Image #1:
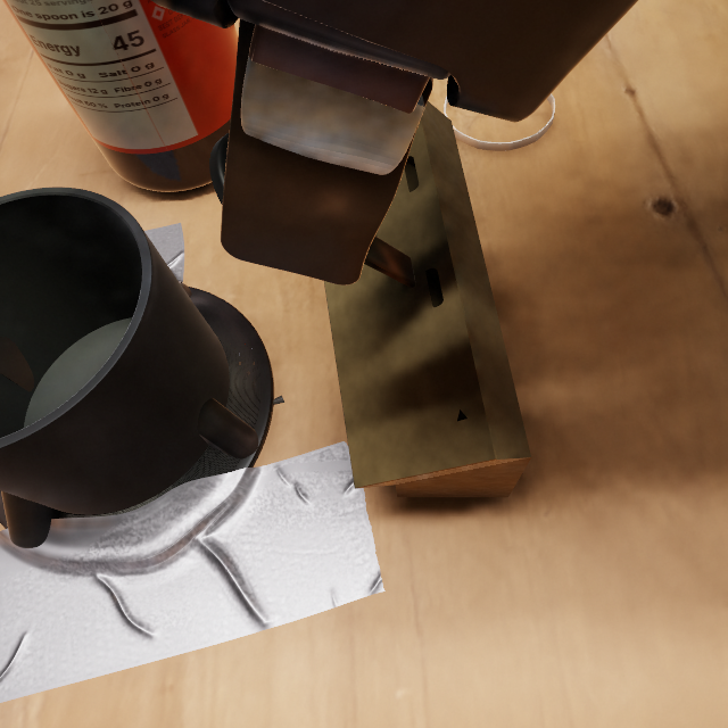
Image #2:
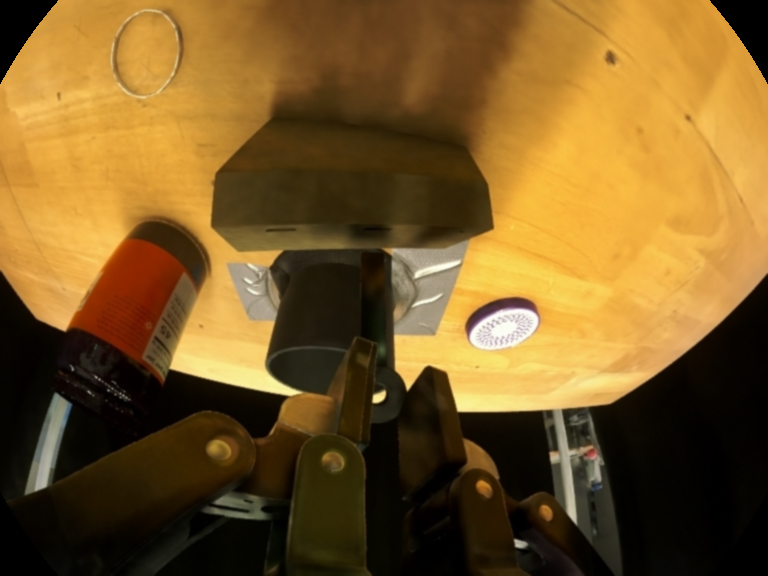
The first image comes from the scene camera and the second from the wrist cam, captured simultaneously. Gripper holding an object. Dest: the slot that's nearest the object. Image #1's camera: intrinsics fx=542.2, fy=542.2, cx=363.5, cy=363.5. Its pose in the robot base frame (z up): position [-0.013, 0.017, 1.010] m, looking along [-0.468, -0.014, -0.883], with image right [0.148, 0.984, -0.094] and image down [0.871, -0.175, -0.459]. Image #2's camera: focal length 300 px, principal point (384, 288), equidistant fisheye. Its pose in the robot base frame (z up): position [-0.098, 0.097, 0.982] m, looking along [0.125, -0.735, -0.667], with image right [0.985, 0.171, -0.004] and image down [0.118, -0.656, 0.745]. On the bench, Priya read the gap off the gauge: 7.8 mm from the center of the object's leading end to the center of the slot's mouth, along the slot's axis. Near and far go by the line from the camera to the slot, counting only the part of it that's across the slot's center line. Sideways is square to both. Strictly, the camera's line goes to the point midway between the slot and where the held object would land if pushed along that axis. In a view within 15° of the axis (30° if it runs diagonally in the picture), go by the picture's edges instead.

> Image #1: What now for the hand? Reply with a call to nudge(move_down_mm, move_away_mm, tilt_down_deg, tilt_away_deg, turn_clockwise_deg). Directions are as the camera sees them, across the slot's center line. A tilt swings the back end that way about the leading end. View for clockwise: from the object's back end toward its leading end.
nudge(1.2, -1.9, 5, 2, 1)
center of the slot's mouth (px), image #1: (434, 286)
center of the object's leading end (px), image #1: (412, 272)
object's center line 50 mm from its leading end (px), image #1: (252, 182)
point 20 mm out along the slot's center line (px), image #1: (384, 267)
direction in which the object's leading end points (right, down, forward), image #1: [0.60, 0.17, 0.78]
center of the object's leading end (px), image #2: (372, 252)
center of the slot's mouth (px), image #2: (378, 229)
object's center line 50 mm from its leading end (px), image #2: (377, 401)
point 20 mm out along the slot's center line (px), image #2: (381, 287)
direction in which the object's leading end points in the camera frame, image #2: [-0.03, -0.99, 0.13]
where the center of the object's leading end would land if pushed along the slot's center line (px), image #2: (371, 229)
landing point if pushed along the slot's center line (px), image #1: (430, 280)
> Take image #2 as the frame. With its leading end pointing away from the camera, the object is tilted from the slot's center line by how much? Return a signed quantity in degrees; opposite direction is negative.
5
